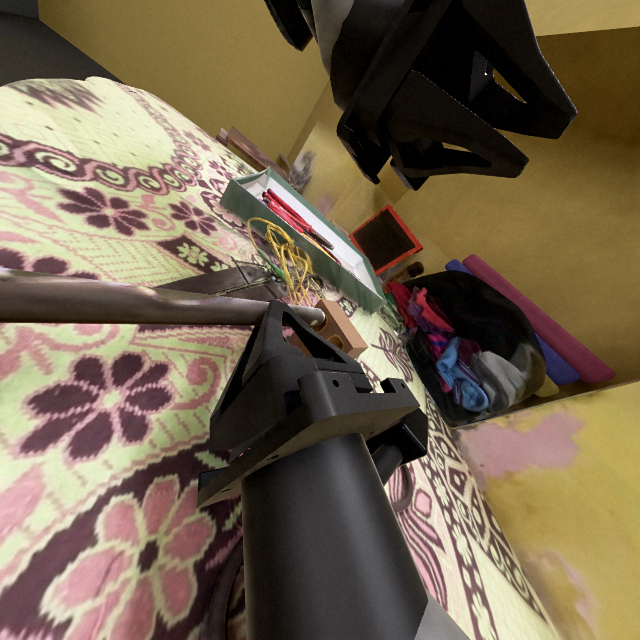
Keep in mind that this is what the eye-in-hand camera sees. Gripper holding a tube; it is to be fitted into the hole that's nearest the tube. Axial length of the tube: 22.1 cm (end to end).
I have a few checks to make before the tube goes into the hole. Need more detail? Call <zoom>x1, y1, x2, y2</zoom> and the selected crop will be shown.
<zoom>260, 270, 360, 370</zoom>
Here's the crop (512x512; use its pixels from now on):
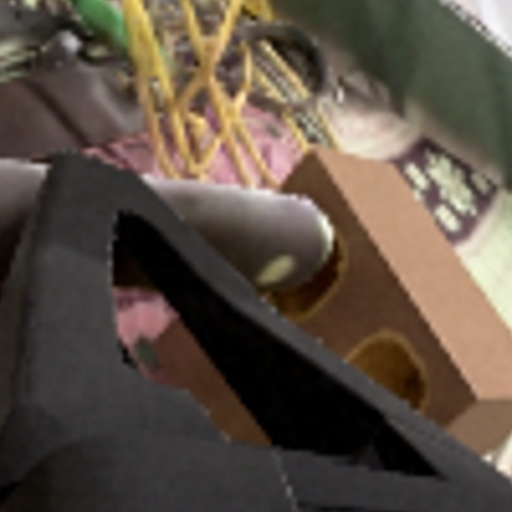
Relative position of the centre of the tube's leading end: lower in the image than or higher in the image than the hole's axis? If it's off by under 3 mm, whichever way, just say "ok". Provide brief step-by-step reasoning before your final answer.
Leading end at (298, 245), hole at (302, 266)
Gap along the axis ≈ 2.1 mm
Pushed straight in, it lands at (305, 246)
Its miss has a component of 20.1 px up in the image
Scale that way ≈ 4.92 px/mm
Offset = 20.1 / 4.92 = 4.1 mm
Answer: higher
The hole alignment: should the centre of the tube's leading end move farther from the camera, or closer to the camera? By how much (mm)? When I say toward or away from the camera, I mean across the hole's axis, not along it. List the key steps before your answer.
Leading end at (298, 245), hole at (302, 266)
Gap along the axis ≈ 2.1 mm
Pushed straight in, it lands at (305, 246)
Its miss has a component of 1.0 px closer to the camera
Scale that way ≈ 3.57 px/mm
Offset = 1.0 / 3.57 = 0.3 mm
Answer: 0.3 mm farther
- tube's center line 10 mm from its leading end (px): (266, 243)
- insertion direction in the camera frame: [0.68, 0.09, 0.73]
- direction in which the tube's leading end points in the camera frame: [0.61, 0.03, 0.79]
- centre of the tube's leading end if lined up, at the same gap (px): (295, 265)
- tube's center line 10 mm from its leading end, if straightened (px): (263, 240)
